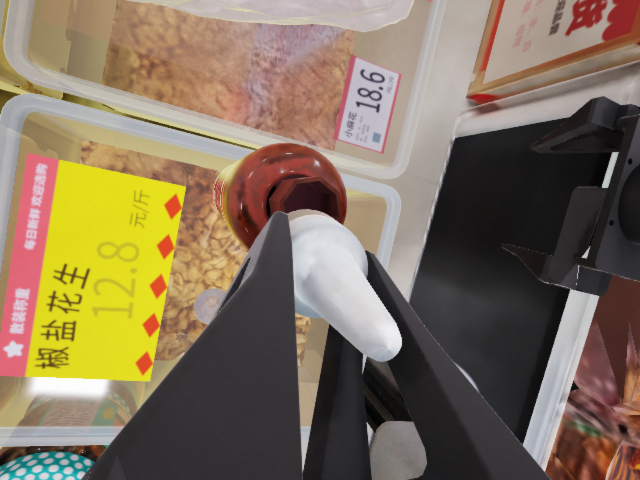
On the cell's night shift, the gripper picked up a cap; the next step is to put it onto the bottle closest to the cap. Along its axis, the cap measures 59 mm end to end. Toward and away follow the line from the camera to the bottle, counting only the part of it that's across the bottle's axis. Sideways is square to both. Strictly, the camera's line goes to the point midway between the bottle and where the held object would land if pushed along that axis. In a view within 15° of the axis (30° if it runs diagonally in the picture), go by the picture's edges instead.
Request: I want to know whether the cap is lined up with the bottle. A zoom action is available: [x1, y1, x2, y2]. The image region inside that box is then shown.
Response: [180, 60, 500, 380]
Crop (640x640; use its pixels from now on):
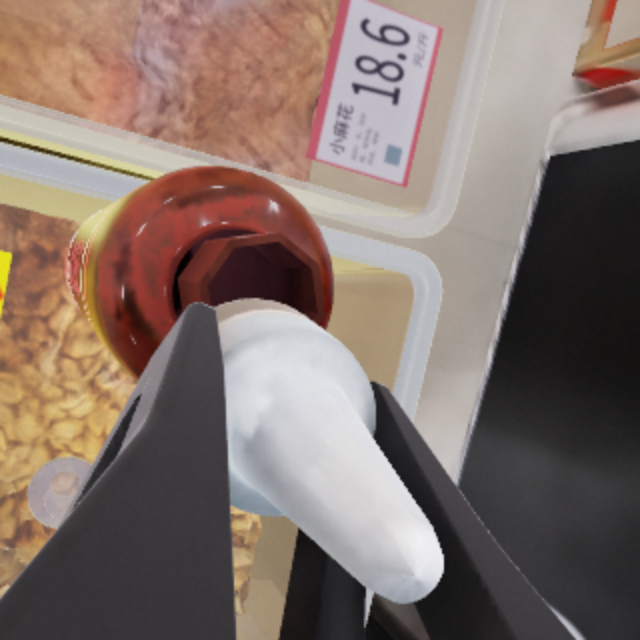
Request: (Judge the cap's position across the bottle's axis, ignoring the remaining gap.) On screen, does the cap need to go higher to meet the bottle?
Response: Yes
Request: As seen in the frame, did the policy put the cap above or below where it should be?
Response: Below
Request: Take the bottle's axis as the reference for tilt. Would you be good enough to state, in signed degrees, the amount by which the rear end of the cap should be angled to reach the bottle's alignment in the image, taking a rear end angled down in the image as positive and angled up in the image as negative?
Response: -6°
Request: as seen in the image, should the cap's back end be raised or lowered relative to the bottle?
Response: it should be raised.
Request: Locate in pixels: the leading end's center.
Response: [248, 383]
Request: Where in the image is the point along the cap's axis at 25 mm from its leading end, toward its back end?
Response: [295, 438]
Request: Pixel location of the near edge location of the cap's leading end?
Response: [168, 352]
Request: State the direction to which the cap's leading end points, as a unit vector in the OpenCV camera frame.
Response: [-0.28, -0.25, 0.93]
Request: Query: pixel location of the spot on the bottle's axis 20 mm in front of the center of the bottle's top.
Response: [306, 309]
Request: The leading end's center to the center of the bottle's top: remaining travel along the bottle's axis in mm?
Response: 4.9 mm
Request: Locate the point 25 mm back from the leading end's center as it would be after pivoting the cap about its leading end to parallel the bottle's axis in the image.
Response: [302, 417]
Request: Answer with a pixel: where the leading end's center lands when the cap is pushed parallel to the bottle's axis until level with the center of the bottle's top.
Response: [240, 378]
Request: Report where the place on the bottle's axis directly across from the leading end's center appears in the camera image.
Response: [273, 301]
